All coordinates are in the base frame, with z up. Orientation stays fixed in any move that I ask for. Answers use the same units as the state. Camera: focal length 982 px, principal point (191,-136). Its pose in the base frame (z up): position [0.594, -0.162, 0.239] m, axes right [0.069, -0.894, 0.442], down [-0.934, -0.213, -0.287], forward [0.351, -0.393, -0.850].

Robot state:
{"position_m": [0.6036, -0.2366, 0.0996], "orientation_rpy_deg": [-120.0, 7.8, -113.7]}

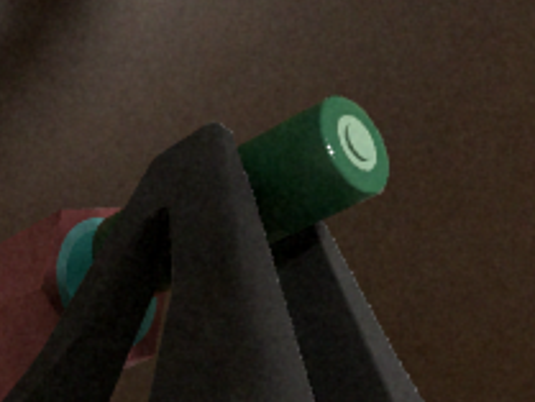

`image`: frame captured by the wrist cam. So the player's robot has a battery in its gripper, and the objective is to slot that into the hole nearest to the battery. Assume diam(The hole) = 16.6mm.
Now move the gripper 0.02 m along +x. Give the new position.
[0.6236, -0.2366, 0.0996]
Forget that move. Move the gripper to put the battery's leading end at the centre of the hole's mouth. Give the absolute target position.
[0.6002, -0.2345, 0.0993]
